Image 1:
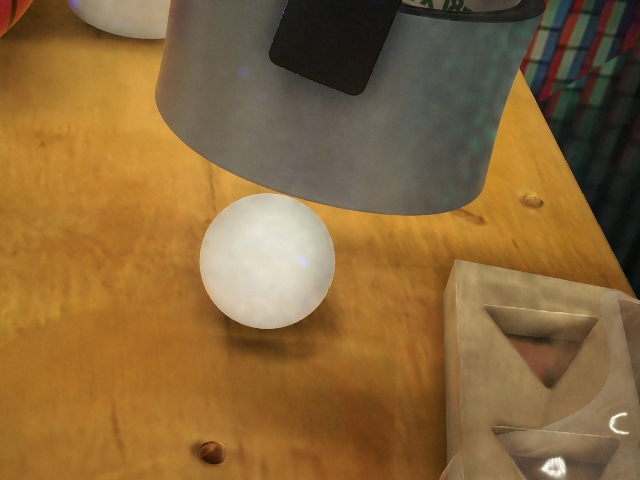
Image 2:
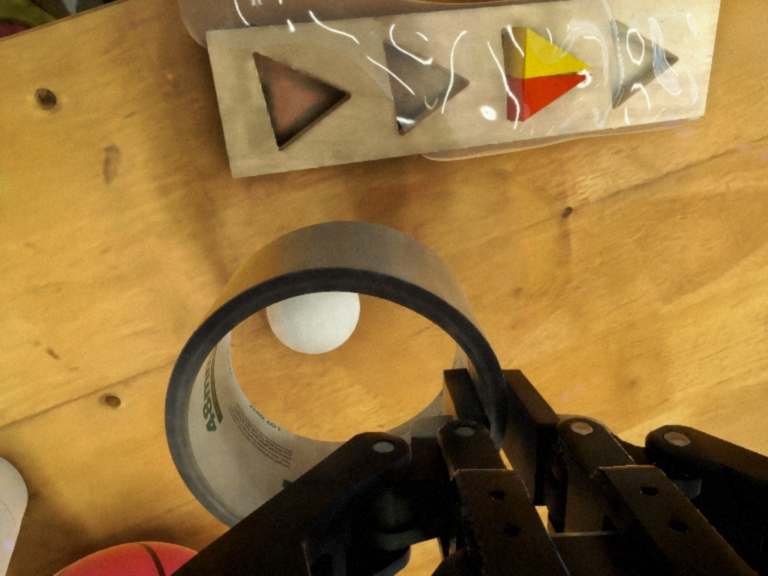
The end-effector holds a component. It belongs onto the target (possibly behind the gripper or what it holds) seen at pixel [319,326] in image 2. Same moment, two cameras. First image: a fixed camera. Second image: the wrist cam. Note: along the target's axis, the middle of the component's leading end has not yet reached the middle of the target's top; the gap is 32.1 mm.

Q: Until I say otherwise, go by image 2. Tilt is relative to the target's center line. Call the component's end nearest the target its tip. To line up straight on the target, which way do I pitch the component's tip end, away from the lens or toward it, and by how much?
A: Toward the lens, 5.3°

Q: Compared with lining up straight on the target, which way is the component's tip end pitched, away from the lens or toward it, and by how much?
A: Away from the lens, 5.3°

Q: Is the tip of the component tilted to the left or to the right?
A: The tip is tilted to the right.

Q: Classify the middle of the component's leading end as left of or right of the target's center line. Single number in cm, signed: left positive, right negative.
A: -0.57

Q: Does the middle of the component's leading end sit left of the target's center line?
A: No

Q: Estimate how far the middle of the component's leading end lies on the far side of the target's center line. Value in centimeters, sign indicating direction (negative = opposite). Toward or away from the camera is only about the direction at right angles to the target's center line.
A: -0.65

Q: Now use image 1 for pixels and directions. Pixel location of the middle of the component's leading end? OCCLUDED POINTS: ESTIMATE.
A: (322, 130)

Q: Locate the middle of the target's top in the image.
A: (277, 209)

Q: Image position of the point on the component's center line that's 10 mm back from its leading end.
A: (331, 95)

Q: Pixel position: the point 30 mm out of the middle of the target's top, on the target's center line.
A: (295, 122)

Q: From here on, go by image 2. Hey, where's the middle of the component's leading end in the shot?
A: (341, 346)

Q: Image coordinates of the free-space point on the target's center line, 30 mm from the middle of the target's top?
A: (330, 363)

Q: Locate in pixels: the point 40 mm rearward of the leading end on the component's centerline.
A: (335, 409)

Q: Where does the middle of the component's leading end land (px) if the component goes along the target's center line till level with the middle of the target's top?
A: (328, 308)

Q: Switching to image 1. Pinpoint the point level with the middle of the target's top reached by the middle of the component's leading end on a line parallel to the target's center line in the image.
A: (301, 224)
